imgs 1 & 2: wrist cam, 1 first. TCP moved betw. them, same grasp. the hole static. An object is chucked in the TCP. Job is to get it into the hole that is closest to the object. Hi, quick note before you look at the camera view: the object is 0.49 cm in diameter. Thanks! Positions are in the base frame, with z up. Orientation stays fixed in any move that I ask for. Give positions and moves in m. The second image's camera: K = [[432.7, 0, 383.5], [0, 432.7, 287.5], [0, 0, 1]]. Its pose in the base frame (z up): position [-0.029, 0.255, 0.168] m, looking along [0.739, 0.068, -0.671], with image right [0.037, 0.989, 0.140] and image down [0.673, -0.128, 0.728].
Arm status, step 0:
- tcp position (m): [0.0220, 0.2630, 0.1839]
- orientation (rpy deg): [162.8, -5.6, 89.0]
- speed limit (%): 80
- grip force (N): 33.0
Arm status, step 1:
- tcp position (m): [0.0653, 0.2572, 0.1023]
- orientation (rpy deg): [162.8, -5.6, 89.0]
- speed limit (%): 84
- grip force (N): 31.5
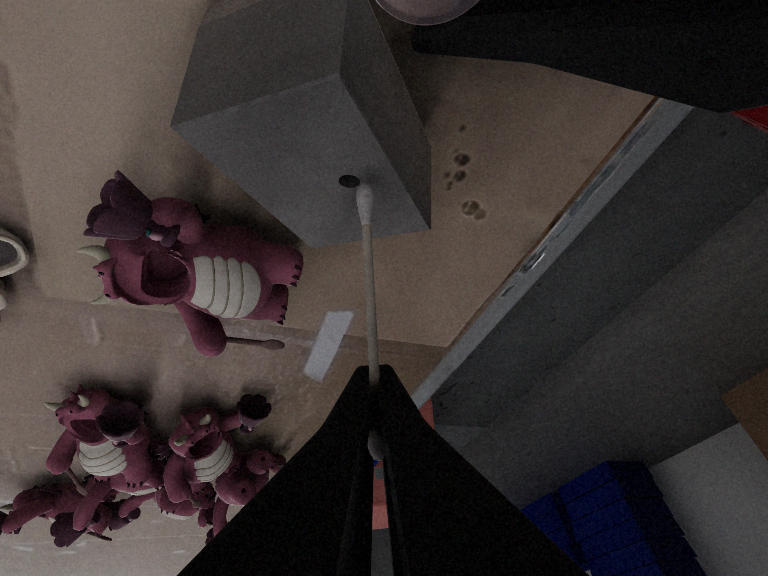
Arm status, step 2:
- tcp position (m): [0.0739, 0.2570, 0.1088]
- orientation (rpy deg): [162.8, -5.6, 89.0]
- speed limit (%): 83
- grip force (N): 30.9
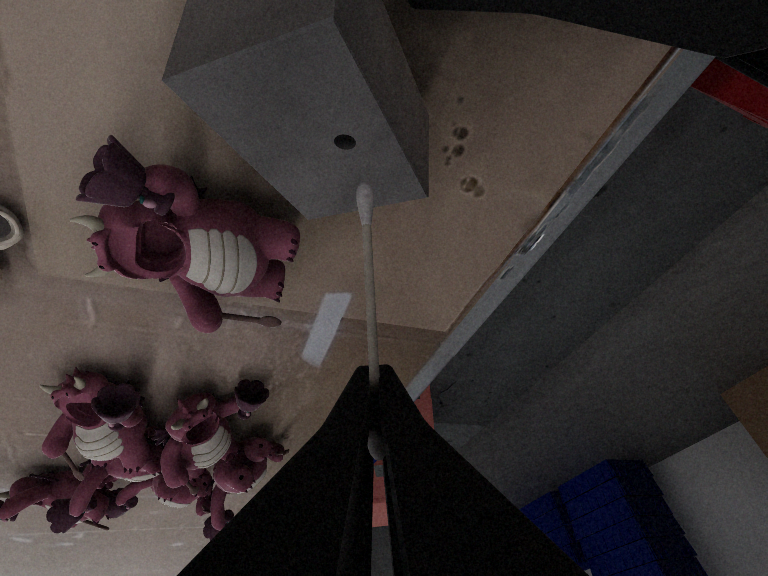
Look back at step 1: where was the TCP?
[0.0653, 0.2572, 0.1023]

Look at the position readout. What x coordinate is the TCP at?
0.0739
